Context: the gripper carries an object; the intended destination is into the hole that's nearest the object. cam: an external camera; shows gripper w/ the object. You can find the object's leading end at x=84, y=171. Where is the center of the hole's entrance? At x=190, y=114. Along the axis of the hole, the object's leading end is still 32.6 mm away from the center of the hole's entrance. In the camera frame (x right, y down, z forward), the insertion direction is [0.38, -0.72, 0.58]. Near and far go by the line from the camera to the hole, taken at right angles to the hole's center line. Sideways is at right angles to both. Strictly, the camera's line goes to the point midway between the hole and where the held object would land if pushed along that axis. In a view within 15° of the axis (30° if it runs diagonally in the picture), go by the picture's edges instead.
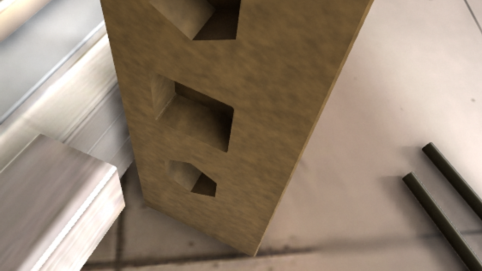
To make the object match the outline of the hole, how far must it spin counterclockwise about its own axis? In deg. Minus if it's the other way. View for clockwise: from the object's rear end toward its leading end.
-2
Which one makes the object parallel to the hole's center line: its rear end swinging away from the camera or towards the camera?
Away
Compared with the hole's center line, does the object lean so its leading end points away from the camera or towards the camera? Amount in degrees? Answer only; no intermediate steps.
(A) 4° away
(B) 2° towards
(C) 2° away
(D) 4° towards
A
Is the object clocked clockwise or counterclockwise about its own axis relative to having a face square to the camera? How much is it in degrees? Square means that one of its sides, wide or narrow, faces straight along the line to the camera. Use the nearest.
27° counterclockwise
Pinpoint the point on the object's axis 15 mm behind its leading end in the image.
x=46, y=216
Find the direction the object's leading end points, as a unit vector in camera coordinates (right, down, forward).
[0.35, -0.69, 0.64]
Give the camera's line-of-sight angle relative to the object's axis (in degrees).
70
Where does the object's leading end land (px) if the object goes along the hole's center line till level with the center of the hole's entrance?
x=148, y=91
